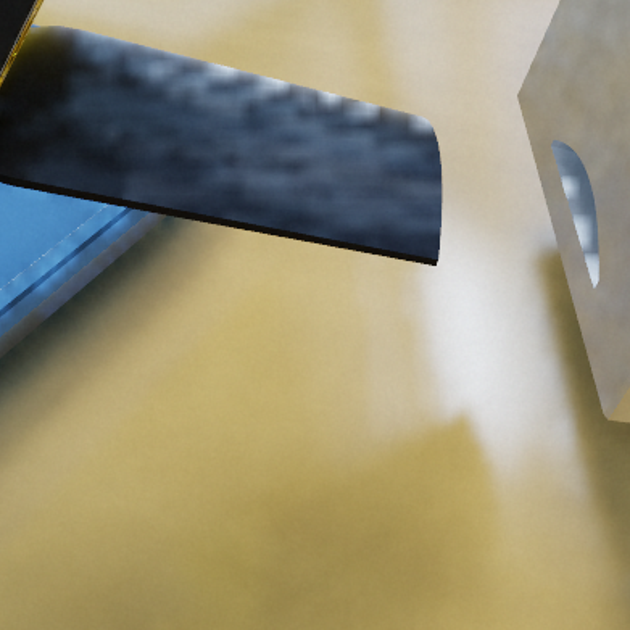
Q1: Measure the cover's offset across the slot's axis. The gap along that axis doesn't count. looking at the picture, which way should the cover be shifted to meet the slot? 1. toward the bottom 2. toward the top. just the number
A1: 2
